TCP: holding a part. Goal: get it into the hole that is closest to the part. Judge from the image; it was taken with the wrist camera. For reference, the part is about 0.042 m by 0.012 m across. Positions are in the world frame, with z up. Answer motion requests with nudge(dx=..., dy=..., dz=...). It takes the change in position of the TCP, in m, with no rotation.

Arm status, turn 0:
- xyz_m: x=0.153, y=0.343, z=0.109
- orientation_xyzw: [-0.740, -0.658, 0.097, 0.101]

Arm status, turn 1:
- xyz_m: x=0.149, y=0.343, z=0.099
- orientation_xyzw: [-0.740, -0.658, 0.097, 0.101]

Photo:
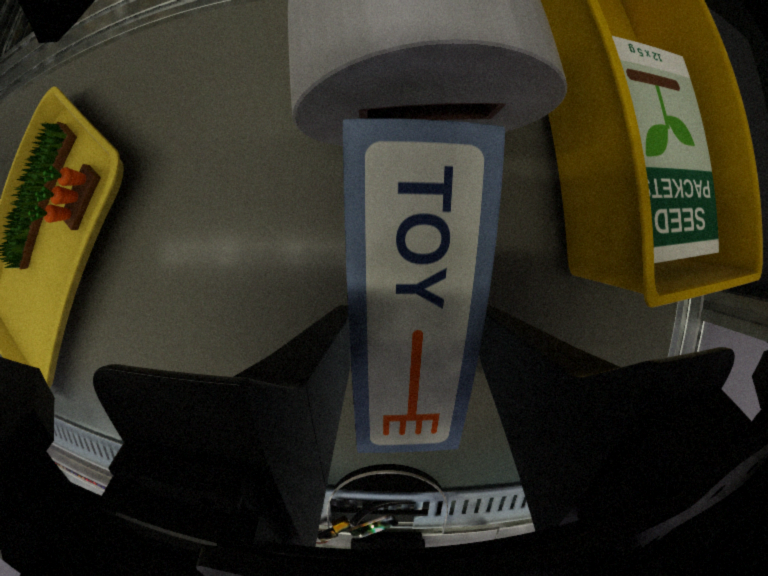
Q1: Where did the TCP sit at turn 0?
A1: x=0.153, y=0.343, z=0.109
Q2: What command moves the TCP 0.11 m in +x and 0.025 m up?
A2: nudge(dx=0.110, dy=0.000, dz=0.025)
